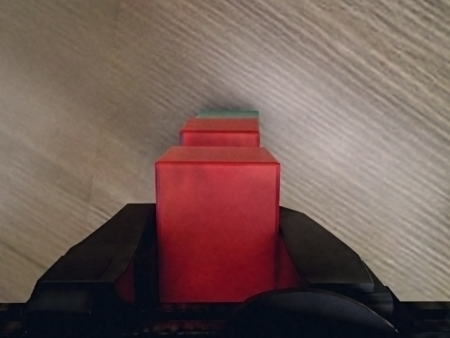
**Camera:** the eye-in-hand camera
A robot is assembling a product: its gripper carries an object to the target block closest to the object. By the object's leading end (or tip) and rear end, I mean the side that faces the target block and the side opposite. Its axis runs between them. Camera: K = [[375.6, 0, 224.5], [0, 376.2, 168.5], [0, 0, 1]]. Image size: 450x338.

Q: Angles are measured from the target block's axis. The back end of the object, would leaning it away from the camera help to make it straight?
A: Yes
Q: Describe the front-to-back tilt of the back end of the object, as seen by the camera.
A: Leaning toward the camera
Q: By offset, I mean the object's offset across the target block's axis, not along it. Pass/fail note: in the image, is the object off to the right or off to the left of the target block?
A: Off to the right
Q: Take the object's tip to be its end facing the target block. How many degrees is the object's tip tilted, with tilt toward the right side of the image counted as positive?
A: -3°
